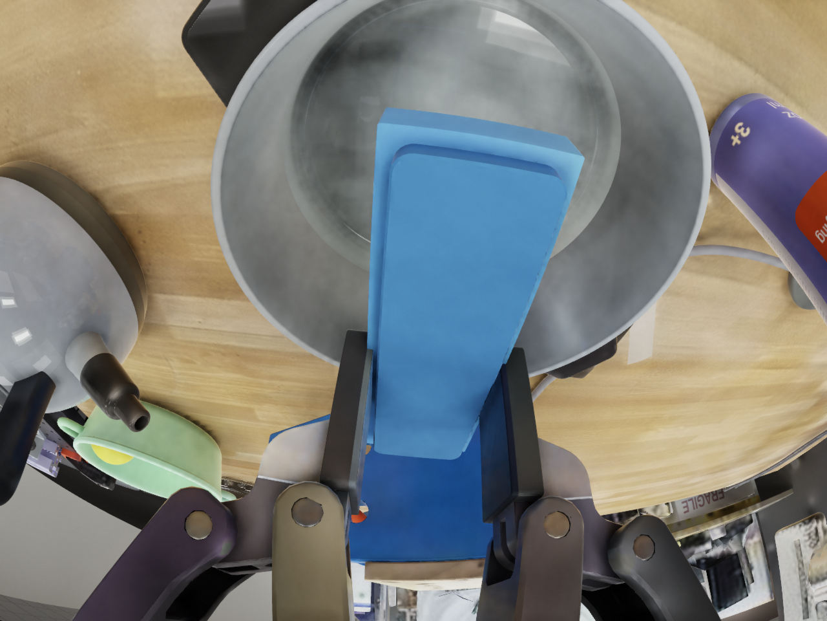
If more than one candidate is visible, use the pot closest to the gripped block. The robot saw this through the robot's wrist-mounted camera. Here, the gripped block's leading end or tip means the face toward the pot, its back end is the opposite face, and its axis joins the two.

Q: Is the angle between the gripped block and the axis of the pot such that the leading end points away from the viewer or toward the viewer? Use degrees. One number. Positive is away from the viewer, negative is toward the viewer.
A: 5
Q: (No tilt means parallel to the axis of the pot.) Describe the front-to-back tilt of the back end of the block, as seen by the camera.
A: Leaning toward the camera
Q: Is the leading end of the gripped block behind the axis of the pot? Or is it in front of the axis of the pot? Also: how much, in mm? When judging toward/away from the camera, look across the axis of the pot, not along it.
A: 12 mm behind
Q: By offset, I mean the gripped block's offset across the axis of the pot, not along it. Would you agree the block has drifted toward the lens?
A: No
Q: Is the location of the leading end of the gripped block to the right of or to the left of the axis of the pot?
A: Left
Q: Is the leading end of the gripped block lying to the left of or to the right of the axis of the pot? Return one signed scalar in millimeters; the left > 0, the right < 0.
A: 11
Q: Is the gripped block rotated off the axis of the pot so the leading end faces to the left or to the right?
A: Right
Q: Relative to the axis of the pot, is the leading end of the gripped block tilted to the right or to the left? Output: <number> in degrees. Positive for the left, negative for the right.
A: -3
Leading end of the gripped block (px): (439, 321)
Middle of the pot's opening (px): (477, 248)
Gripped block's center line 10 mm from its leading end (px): (439, 353)
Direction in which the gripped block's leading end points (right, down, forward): [0.05, -0.69, 0.72]
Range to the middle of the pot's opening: 9.1 cm
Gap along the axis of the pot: 10 mm
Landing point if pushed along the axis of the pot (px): (437, 289)
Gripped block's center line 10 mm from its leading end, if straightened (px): (441, 355)
